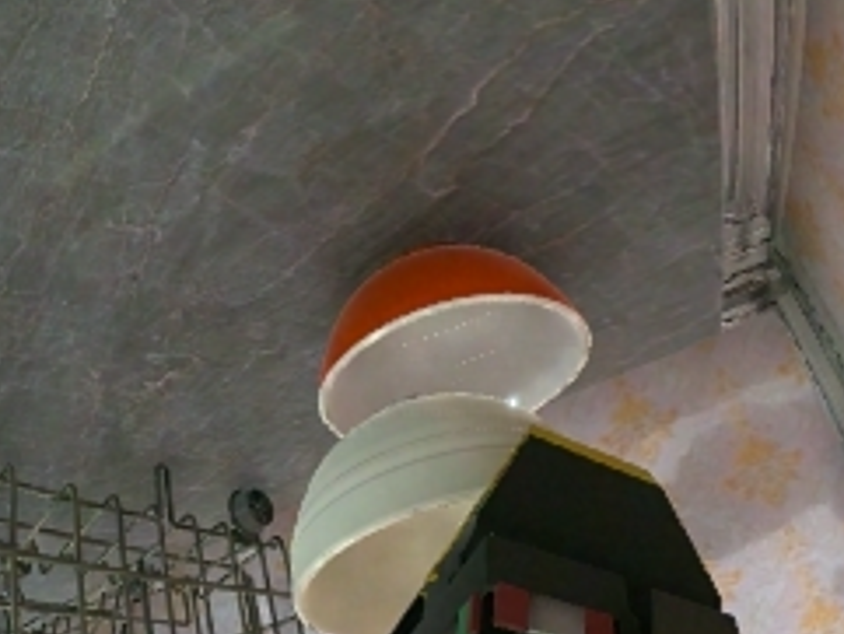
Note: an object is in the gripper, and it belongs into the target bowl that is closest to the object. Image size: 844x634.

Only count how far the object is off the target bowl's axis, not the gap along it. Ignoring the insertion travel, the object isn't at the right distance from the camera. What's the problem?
It's too close to the camera.
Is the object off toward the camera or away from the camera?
toward the camera
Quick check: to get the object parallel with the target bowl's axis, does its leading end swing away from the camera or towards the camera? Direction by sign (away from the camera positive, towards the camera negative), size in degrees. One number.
-11.2
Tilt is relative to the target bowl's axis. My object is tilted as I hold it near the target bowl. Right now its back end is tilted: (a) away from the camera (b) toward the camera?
b
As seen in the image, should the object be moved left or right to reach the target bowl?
Right
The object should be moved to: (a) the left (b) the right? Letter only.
b
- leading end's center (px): (422, 434)
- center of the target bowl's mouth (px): (459, 385)
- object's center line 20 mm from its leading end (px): (433, 477)
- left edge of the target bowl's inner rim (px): (331, 422)
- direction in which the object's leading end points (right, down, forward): [-0.29, -0.80, 0.53]
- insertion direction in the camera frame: [-0.29, -0.89, 0.36]
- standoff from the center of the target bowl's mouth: 22 mm
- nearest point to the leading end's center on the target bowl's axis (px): (473, 432)
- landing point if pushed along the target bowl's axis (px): (409, 385)
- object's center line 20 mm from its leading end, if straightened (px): (434, 481)
